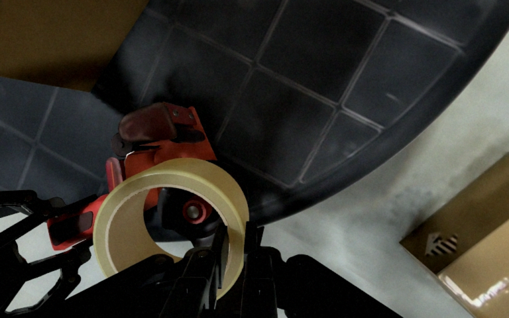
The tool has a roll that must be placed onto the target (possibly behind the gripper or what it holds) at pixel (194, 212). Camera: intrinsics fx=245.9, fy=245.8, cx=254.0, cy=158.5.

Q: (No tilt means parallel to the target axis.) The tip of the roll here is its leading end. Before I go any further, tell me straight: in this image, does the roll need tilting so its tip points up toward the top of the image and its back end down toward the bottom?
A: No

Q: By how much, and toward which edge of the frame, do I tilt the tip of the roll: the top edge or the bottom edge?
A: 4° toward the bottom edge

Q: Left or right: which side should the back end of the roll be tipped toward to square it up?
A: Left
